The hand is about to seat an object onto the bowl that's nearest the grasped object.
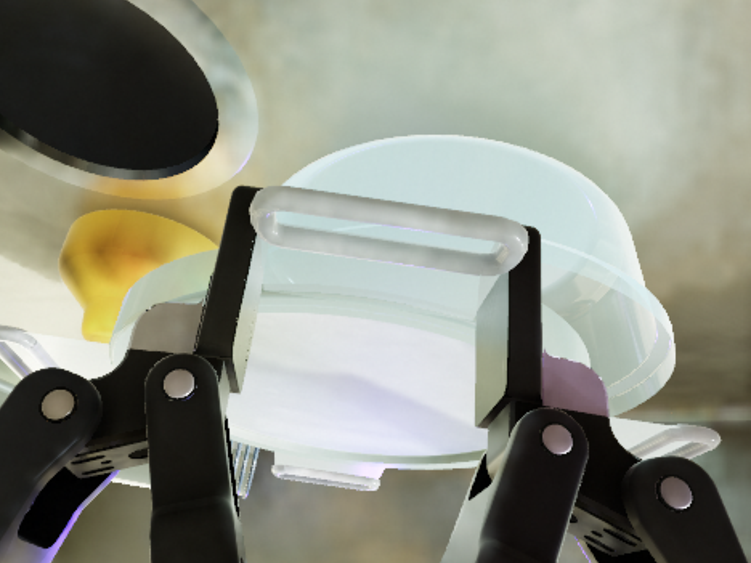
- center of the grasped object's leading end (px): [347, 368]
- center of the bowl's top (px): [428, 348]
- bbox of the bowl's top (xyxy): [214, 221, 671, 420]
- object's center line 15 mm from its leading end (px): [342, 411]
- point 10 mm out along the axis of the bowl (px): [426, 376]
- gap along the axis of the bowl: 8.0 mm
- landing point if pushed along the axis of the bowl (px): [350, 346]
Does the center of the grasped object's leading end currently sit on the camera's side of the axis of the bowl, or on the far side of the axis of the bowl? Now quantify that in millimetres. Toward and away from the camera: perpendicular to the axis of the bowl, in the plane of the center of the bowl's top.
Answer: far side, 5.1 mm
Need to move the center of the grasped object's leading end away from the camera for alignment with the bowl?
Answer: no
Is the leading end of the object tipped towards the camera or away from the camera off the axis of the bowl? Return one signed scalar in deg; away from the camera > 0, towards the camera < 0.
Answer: 0
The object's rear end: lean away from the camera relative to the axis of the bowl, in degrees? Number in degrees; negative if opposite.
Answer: 0
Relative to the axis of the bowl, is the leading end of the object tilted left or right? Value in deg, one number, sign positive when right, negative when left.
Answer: 0
